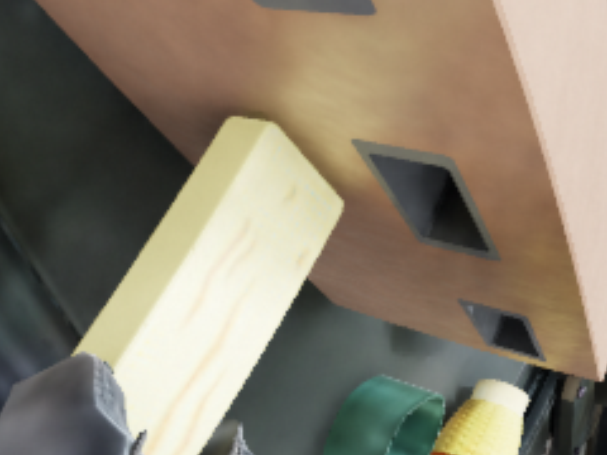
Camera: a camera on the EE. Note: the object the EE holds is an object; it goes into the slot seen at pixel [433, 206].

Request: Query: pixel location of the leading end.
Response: [291, 159]
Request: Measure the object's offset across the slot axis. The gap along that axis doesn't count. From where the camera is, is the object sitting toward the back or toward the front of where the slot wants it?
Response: back
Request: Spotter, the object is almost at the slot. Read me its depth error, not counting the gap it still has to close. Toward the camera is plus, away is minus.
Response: -3.4 mm
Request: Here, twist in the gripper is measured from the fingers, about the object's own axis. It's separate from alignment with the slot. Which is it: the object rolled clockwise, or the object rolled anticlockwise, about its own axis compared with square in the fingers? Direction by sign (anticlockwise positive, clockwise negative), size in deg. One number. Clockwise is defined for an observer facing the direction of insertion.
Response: 7.9
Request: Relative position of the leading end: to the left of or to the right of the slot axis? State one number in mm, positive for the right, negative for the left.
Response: -23.9
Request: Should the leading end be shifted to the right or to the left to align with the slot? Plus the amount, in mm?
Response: right, 23.9 mm
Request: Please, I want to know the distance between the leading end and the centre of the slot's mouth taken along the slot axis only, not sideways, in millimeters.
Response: 1.5 mm
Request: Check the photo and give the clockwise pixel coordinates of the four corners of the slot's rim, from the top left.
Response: [365, 152], [447, 167], [490, 252], [421, 236]
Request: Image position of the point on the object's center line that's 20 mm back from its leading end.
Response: [229, 264]
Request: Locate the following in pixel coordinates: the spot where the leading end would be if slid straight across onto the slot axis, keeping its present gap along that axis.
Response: [429, 215]
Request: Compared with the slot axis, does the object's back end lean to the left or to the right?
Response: left
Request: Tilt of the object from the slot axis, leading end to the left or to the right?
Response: right
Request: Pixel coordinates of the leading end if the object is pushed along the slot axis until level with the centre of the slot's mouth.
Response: [295, 151]
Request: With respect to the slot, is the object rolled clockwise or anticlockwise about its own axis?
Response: anticlockwise
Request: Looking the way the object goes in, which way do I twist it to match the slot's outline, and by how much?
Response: Clockwise, 6.3°
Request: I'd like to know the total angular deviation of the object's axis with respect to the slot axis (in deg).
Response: 1.8 deg
